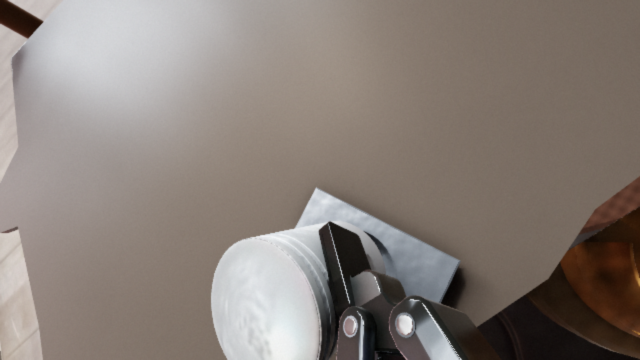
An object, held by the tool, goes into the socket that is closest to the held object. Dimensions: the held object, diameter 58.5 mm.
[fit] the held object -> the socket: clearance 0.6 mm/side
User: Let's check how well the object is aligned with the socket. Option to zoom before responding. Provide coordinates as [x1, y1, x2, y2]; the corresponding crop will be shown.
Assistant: [170, 100, 430, 360]
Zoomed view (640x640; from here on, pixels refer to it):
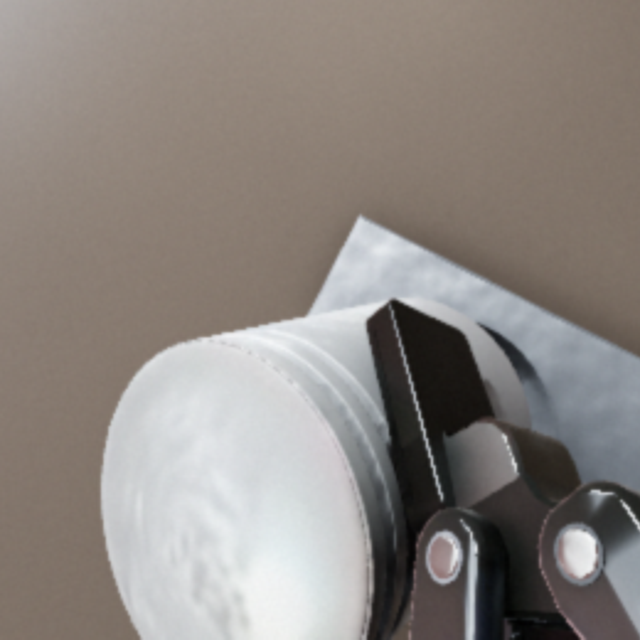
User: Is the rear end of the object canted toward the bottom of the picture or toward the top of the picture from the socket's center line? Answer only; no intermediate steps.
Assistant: down
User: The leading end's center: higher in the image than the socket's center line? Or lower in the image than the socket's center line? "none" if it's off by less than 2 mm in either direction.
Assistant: higher
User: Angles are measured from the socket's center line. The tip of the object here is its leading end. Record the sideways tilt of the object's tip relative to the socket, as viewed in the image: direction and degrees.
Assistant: Right, 15°
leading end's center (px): (417, 417)
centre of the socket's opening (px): (442, 426)
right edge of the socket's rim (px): (555, 430)
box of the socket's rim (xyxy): [341, 316, 554, 545]
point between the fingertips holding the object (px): (305, 389)
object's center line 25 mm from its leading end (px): (361, 447)
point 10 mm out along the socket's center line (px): (434, 430)
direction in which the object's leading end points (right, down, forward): [0.54, 0.03, 0.84]
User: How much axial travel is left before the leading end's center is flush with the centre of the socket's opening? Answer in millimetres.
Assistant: Unclear from nearly end-on: roughly 14 to 34 mm. A look from the side would settle it.
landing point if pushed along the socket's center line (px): (435, 409)
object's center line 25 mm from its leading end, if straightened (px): (388, 429)
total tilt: 17°
